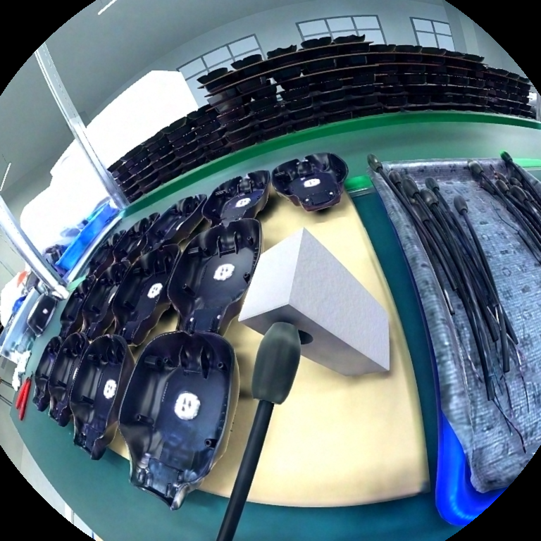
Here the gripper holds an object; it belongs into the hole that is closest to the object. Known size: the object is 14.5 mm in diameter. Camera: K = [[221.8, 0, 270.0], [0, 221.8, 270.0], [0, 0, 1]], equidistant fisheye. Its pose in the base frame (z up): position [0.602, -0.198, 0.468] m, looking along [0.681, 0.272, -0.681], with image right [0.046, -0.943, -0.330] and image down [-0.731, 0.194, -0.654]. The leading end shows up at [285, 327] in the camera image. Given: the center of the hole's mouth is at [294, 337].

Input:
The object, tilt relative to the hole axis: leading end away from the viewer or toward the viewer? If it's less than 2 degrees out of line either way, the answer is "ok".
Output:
ok
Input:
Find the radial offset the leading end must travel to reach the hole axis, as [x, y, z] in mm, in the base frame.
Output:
[0.0, 0.0, -11.6]
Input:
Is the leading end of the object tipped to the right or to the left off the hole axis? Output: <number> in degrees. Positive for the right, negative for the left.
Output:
0.3
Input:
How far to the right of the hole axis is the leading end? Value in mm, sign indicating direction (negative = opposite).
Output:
-4.0
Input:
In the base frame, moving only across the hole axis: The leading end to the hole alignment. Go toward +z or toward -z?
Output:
-z
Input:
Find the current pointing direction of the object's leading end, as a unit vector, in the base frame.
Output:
[0.98, -0.20, 0.02]
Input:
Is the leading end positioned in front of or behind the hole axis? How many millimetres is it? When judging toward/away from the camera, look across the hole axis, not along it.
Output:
in front, 10.9 mm
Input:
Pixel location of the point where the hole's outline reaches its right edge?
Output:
[313, 340]
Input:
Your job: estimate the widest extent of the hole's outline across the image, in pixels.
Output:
38 px
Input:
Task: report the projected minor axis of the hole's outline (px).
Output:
15 px
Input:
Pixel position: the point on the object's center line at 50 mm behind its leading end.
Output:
[249, 467]
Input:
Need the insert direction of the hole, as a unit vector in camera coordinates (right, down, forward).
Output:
[0.22, -0.75, 0.62]
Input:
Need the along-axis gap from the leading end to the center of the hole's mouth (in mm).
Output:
1.7 mm
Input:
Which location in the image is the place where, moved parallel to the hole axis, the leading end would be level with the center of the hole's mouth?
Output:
[286, 323]
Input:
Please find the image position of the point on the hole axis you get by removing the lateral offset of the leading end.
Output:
[293, 340]
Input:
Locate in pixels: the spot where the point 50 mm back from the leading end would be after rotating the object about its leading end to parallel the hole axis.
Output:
[250, 468]
